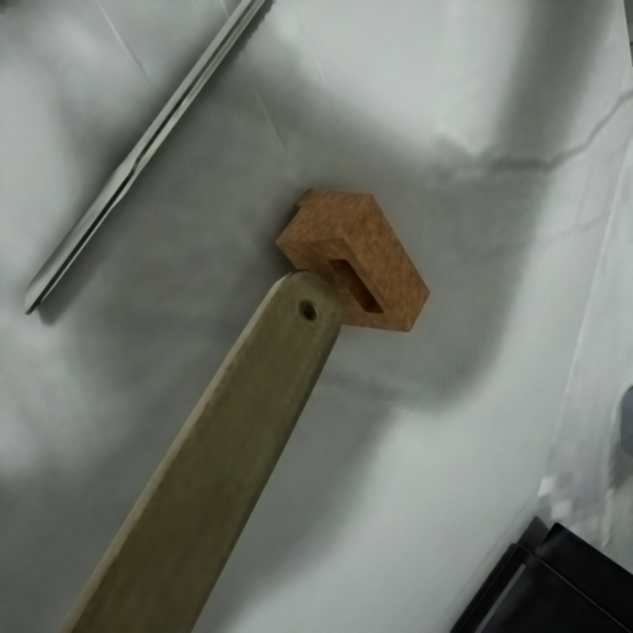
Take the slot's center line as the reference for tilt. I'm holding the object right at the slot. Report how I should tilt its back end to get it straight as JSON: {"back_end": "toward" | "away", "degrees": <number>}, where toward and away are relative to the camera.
{"back_end": "away", "degrees": 20}

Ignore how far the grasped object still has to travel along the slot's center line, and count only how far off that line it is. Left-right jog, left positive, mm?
-12.1 mm

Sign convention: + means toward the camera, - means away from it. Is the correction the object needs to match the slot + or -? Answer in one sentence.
The correction is +.

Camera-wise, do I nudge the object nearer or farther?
nearer

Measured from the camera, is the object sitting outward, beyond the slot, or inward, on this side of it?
Outward

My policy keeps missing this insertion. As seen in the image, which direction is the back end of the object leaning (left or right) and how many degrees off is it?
Right, 4 degrees

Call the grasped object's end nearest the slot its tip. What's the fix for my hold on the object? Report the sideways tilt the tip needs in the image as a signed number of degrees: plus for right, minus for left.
4°

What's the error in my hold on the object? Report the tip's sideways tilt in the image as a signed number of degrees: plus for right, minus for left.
-4°

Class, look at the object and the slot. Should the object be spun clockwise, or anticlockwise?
clockwise
